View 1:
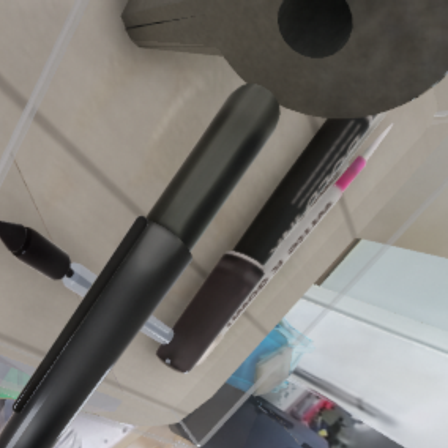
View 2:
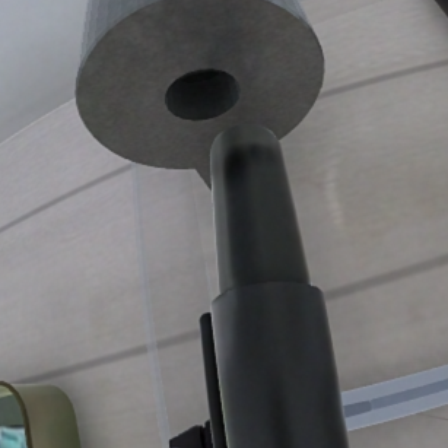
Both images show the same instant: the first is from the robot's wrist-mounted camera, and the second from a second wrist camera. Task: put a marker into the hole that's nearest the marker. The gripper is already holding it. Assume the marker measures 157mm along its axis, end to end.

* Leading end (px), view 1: (258, 102)
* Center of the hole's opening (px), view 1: (313, 24)
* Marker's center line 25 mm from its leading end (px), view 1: (182, 213)
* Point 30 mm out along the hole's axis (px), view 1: (201, 188)
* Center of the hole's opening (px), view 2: (202, 96)
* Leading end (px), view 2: (243, 140)
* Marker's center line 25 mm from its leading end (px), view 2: (260, 260)
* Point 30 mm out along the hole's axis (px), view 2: (227, 232)
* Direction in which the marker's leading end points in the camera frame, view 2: [-0.14, -0.92, 0.36]
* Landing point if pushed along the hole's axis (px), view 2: (235, 104)
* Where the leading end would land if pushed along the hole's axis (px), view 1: (294, 50)

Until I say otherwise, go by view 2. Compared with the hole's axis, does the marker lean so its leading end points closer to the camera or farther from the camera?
Farther

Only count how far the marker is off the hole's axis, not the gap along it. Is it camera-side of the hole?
No.

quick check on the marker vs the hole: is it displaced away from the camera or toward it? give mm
away from the camera, 4.2 mm

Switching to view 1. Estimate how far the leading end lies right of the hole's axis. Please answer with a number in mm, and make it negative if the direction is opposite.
-0.1
